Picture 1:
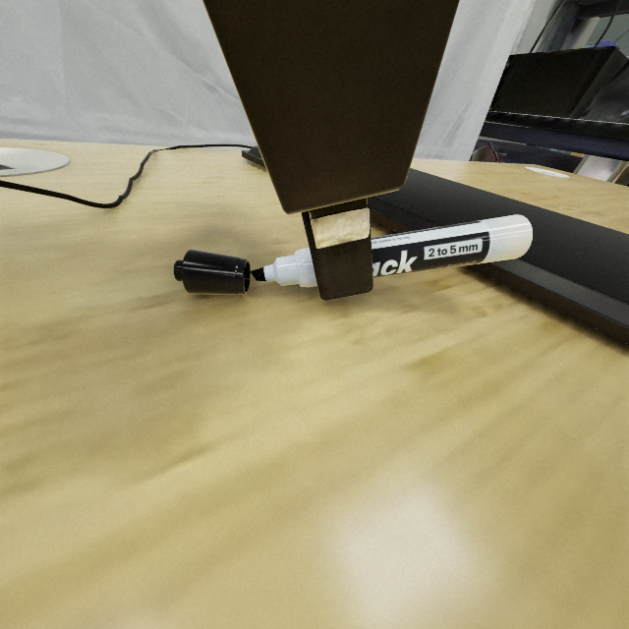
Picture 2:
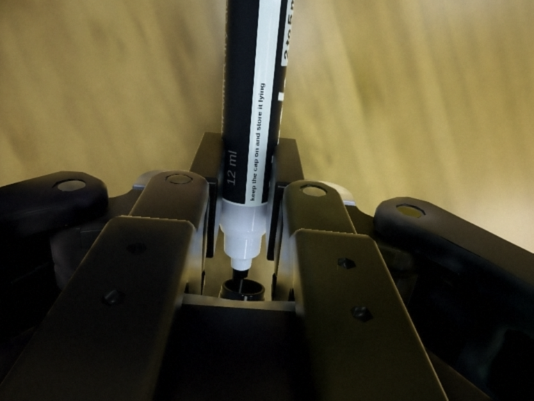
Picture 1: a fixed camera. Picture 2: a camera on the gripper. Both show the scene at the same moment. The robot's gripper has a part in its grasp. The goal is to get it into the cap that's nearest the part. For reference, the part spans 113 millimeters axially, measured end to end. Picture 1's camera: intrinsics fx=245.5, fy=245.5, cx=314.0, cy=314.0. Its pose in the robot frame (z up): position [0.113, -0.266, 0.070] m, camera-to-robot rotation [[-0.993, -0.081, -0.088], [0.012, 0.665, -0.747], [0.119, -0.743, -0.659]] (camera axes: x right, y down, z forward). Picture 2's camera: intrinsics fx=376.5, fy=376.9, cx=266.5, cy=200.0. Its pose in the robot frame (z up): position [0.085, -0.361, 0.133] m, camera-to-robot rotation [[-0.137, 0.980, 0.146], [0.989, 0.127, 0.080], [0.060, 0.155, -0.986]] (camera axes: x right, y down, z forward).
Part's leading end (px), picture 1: [250, 274]
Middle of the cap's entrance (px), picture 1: [247, 276]
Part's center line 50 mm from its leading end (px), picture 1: [364, 257]
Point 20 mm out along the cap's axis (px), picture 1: [294, 281]
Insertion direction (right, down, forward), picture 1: [-0.99, -0.08, -0.09]
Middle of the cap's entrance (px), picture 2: [243, 286]
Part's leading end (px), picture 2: [237, 282]
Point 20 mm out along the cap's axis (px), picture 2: [251, 229]
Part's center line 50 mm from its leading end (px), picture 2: [247, 139]
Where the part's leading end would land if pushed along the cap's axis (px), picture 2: [236, 284]
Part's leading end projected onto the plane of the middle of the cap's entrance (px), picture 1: [248, 274]
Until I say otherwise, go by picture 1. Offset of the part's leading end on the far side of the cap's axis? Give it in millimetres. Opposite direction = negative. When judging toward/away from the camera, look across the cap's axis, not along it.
2.2
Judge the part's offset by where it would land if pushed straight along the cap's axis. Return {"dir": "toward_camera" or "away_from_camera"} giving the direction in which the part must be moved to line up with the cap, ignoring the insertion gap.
{"dir": "toward_camera"}
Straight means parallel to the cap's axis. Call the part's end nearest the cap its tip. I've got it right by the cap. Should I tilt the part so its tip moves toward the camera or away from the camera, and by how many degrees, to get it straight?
Tip toward the camera, 5°
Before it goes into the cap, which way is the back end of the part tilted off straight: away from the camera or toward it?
The back end is tilted 5° toward the camera.
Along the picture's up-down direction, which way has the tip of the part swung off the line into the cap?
Downward
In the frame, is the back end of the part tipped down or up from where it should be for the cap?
up
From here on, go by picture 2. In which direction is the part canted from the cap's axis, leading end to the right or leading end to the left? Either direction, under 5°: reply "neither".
neither
